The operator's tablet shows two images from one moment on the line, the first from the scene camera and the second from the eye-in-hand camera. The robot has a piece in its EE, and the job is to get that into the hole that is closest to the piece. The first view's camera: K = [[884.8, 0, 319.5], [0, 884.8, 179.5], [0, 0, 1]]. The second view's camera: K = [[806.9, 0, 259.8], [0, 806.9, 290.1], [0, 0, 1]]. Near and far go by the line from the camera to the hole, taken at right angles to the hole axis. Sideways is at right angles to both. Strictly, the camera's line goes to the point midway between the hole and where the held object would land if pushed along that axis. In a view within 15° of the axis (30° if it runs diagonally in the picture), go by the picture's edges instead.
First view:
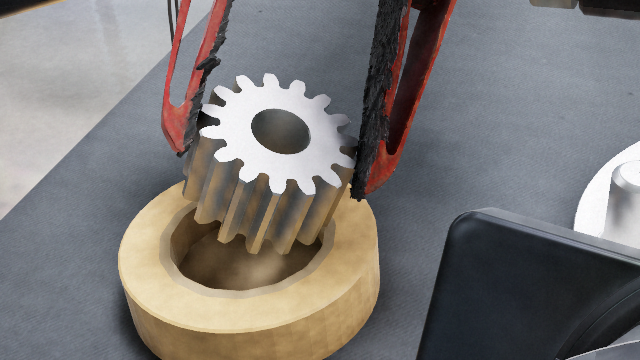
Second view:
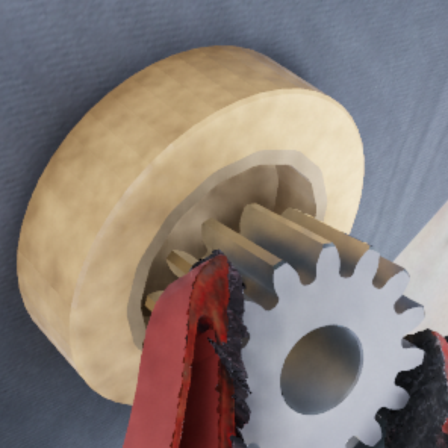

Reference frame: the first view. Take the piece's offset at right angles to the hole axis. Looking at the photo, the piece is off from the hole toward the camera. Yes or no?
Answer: No
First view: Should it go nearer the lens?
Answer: Yes
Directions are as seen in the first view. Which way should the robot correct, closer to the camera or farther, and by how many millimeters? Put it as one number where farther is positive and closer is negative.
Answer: -3.5 mm
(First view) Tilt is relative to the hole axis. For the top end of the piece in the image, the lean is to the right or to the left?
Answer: right
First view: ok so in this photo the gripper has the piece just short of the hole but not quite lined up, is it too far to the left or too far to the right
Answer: too far to the right
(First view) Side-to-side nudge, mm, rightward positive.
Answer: -4.9 mm
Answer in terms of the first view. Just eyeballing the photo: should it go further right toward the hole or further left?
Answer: It should go further left.
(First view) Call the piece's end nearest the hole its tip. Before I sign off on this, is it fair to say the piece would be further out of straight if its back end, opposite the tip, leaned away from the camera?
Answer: No
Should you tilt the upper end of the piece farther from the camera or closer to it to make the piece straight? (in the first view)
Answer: farther
